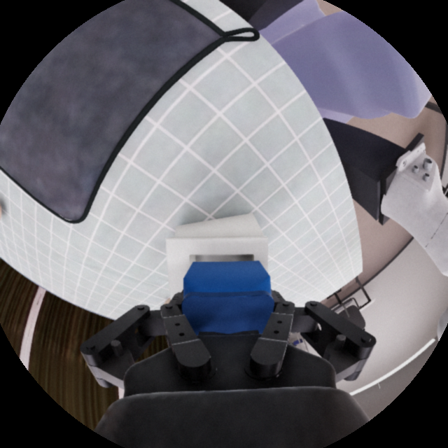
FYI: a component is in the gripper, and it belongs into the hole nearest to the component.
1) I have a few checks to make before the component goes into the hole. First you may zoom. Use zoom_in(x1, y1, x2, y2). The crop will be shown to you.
zoom_in(170, 220, 310, 360)
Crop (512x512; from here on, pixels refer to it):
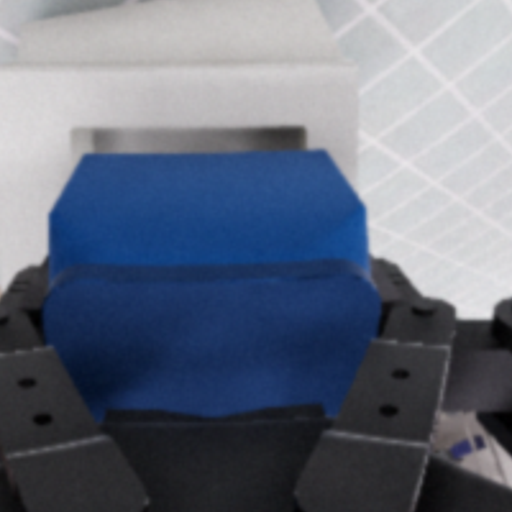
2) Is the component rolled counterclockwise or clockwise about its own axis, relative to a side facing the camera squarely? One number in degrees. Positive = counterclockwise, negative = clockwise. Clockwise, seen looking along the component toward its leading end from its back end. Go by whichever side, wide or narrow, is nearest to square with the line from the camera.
-1
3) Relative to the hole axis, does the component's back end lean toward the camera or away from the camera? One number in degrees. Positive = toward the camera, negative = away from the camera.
-4
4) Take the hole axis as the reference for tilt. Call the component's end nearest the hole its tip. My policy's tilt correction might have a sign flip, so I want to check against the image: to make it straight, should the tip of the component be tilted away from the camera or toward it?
The tip should be tilted away from the camera.
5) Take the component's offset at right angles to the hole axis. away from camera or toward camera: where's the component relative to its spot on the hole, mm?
away from camera, 1 mm
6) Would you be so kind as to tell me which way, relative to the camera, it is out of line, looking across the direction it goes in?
Away from the camera
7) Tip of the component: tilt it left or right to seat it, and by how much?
Right by 6°
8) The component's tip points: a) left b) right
a
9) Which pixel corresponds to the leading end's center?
(206, 262)
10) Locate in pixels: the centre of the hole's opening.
(188, 240)
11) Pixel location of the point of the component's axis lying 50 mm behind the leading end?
(211, 378)
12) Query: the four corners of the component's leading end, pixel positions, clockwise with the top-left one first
(81, 152), (328, 148), (316, 350), (98, 354)
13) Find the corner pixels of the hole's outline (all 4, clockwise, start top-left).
(69, 126), (306, 125), (302, 339), (84, 334)
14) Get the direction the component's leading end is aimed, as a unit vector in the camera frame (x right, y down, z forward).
[0.00, -0.08, 1.00]
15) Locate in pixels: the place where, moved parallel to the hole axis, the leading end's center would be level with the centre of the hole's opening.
(208, 249)
